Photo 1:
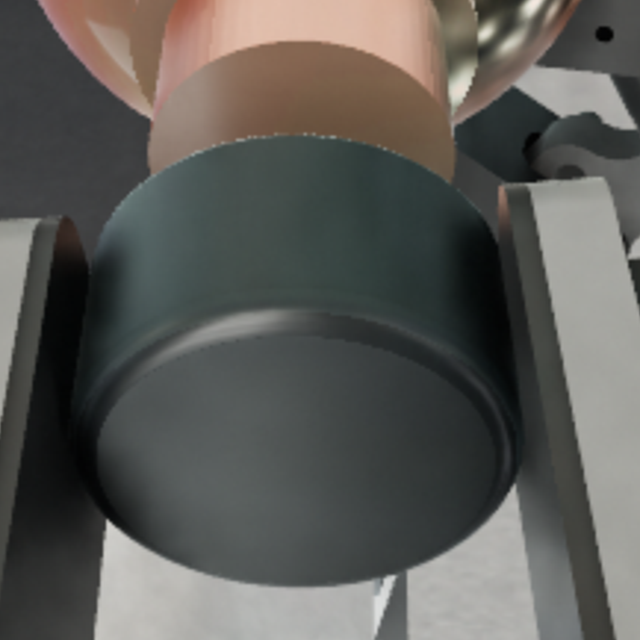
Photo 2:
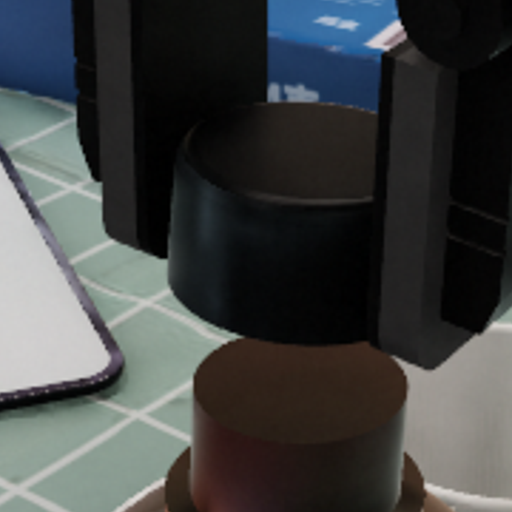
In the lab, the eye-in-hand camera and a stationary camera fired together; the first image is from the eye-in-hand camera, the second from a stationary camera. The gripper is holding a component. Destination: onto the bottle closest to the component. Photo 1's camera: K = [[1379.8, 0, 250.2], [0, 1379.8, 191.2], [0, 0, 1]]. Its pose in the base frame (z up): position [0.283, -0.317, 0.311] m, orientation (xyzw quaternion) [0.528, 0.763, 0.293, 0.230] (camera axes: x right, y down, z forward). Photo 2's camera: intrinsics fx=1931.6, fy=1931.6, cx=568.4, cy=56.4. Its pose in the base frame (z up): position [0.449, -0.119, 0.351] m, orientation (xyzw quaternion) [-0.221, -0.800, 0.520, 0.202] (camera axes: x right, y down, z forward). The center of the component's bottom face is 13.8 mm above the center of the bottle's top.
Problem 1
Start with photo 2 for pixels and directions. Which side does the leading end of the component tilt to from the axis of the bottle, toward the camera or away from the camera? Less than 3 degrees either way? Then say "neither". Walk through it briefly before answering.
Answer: If it were straight, the component would be seen about 61° from end-on
It's seen about 62° from end-on
Its back end leans 62 - 61 = 1° away from the camera, so its leading end points toward the camera
=> neither
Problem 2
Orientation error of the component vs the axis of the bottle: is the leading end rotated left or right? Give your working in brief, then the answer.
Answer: Leading end at (303, 280)
10 mm back along its center line: (310, 201)
If it were straight, that would be at (306, 202)
The difference has a component of 3.2 px right
At about 8.98 px/mm, that's 3.2 / 8.98 = 0.4 mm
Its back end leans asin(0.4 / 10) = 2° that way, so its leading end points left
=> Left
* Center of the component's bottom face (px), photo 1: (296, 291)
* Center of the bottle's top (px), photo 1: (301, 163)
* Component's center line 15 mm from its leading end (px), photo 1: (295, 453)
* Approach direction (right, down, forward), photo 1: [0.04, -0.69, 0.72]
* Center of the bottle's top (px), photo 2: (301, 382)
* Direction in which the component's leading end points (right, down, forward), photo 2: [-0.13, 0.93, 0.35]
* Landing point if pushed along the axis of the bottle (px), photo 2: (298, 383)
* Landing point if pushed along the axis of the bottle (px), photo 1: (299, 166)
